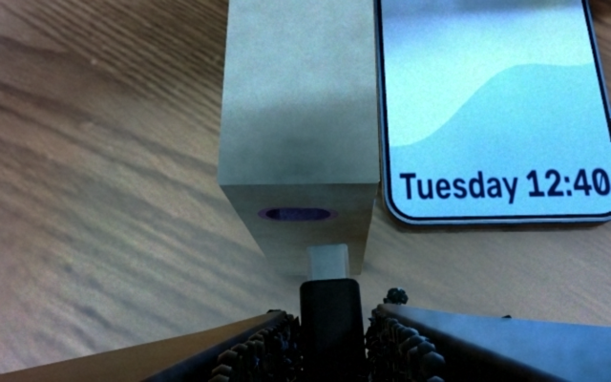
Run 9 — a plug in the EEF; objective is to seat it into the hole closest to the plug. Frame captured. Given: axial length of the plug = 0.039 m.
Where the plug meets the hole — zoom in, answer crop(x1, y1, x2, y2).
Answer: crop(180, 132, 430, 382)
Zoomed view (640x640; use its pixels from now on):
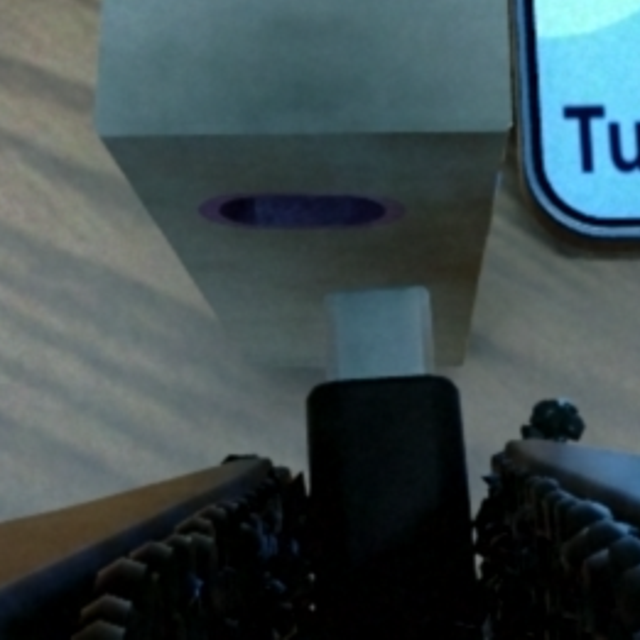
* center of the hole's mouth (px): [302, 211]
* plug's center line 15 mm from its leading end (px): [388, 484]
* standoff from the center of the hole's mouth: 5.7 mm
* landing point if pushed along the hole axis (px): [375, 223]
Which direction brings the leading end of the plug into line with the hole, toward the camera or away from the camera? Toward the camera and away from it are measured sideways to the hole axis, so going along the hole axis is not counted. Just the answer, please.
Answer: toward
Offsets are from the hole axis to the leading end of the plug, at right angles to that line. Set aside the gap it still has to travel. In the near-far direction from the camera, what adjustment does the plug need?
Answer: Move it nearer the camera.
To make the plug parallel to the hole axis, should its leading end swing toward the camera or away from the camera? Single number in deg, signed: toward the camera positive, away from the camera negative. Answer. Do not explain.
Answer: 6
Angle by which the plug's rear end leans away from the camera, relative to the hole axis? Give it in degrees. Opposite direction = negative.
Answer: -6
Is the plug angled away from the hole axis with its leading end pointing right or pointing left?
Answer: left
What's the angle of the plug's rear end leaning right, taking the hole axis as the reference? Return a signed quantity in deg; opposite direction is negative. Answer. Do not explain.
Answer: 3
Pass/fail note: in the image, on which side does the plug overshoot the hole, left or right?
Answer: Right
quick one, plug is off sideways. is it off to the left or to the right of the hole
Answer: to the right
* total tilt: 7°
